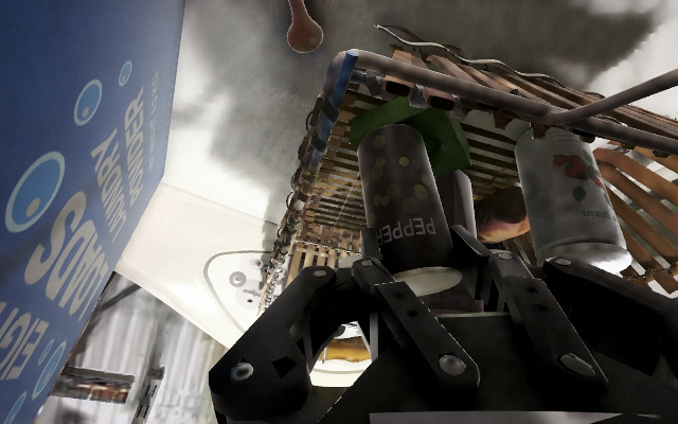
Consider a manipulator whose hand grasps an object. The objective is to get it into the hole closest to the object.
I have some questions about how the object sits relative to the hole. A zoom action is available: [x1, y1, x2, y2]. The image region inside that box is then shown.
[190, 0, 550, 360]
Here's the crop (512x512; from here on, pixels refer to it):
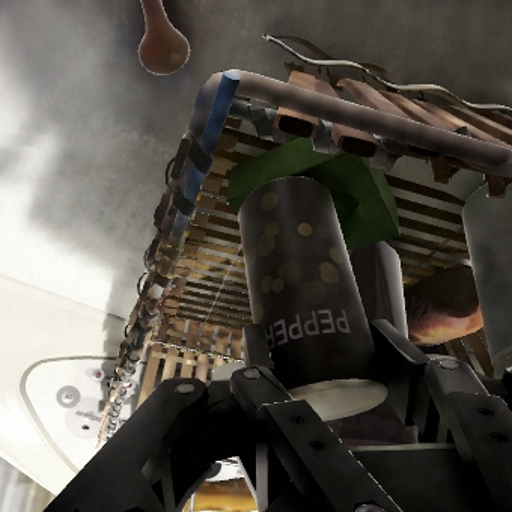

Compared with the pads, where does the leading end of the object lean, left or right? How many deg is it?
left, 3.2°

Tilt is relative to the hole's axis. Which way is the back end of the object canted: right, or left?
It's canted right.

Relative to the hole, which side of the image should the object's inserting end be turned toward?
Right

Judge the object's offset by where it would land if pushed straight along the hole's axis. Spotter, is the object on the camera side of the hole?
Yes

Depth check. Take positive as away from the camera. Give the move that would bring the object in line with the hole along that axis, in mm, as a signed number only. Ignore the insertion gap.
+17.2

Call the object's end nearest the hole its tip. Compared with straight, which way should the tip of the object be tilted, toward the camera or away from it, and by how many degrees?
Away from the camera, 3.4°

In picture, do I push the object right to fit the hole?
Yes

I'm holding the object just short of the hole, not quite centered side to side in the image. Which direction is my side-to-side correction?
Rightward.
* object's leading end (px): (283, 207)
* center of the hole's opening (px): (316, 219)
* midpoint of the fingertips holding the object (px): (311, 342)
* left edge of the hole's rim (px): (271, 219)
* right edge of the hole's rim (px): (362, 218)
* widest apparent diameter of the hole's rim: 91 px
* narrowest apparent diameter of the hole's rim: 60 px
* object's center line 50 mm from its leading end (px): (305, 305)
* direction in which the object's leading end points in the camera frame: [-0.09, -0.86, 0.50]
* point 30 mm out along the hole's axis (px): (316, 269)
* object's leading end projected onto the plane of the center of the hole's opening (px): (284, 193)
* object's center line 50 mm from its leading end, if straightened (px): (278, 303)
